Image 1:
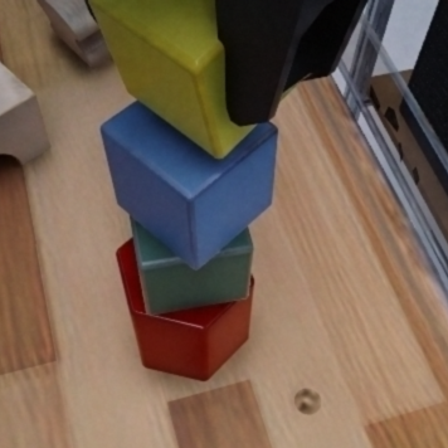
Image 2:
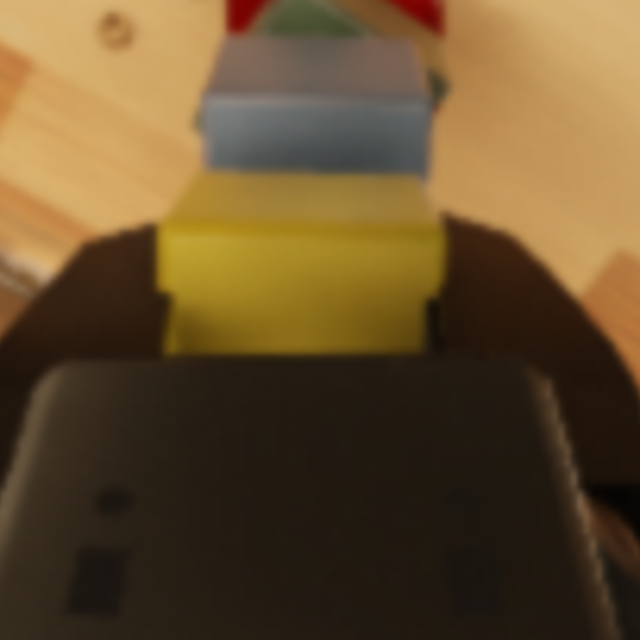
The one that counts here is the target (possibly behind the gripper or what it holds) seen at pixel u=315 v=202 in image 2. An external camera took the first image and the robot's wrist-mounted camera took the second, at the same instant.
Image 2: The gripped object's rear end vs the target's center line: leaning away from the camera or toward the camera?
toward
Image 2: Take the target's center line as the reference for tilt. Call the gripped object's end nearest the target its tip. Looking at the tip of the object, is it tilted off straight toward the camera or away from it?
Away
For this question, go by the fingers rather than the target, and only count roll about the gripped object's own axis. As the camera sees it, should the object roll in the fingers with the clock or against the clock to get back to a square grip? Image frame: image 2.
against the clock
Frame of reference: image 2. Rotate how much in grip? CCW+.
+2°
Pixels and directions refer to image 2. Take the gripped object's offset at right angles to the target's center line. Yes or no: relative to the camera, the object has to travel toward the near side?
Yes
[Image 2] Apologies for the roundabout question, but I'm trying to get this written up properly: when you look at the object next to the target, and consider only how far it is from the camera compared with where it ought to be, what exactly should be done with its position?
Move it closer to the camera
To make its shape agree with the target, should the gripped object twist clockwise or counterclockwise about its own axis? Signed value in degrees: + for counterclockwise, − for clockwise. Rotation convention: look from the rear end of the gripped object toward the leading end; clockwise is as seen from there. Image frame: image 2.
0
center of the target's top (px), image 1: (189, 125)
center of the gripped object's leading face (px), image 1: (218, 83)
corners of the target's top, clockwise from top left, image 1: (96, 124), (189, 60), (281, 126), (190, 200)
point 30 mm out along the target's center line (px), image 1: (188, 15)
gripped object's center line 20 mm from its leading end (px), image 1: (203, 17)
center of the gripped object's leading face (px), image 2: (305, 285)
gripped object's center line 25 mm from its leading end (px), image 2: (296, 351)
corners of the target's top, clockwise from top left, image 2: (198, 92), (435, 98), (424, 305), (205, 297)
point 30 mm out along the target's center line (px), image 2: (295, 315)
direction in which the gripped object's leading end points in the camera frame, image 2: [0.03, -0.24, 0.97]
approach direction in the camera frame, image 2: [0.07, -0.44, 0.90]
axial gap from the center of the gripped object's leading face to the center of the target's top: 7.6 mm
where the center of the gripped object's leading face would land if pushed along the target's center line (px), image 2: (309, 259)
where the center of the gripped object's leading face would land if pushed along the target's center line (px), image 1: (217, 108)
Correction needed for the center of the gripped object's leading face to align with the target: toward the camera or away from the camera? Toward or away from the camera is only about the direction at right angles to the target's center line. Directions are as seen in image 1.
toward
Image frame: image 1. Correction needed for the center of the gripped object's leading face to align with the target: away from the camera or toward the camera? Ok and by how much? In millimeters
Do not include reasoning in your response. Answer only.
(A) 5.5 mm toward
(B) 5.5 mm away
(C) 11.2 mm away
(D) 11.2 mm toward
A
